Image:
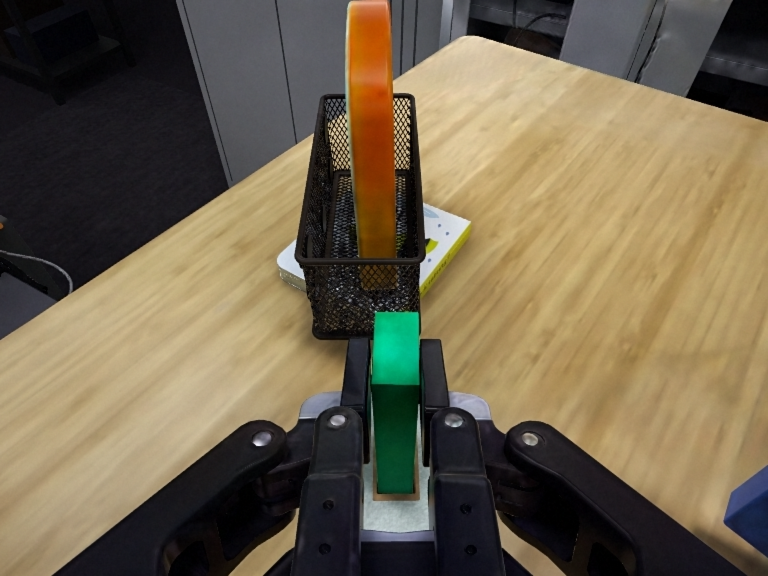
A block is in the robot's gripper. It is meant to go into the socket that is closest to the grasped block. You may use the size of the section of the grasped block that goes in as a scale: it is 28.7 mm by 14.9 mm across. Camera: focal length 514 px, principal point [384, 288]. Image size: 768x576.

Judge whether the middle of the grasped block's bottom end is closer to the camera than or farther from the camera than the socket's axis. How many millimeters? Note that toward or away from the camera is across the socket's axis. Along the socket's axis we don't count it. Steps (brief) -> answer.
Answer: Lower end at [395, 461], socket at [395, 459]
Gap along the axis ≈ 0.9 mm
Pushed straight in, it lands at [395, 462]
Its miss has a component of 3.7 px closer to the camera
Scale that way ≈ 2.16 px/mm
Offset = 3.7 / 2.16 = 1.7 mm
=> 1.7 mm closer
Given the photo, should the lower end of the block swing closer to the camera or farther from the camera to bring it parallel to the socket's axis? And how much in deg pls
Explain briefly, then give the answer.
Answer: Lower end at [395, 461]
50 mm back along its center line: [396, 406]
If it were straight, that would be at [396, 409]
The difference has a component of 2.7 px farther from the camera
At about 2.41 px/mm, that's 2.7 / 2.41 = 1.1 mm
Its rear end leans asin(1.1 / 50) = 1° that way, so its lower end points closer to the camera
=> 1° farther
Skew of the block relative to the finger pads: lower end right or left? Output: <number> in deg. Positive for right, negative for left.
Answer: -1
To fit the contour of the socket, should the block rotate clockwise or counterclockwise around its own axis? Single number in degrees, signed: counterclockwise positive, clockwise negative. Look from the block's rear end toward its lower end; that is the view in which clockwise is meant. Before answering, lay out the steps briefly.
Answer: Across its lower end, its midline runs from [379, 461] to [412, 462]
Matched to the socket, that would run from [379, 461] to [412, 461]
So it's rolled about 2° clockwise
=> 2
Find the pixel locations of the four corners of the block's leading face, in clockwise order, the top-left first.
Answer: [380, 431], [412, 432], [412, 494], [378, 493]
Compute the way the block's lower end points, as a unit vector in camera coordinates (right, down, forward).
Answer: [0.01, 0.67, 0.74]
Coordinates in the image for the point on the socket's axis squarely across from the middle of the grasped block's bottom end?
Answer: [395, 458]
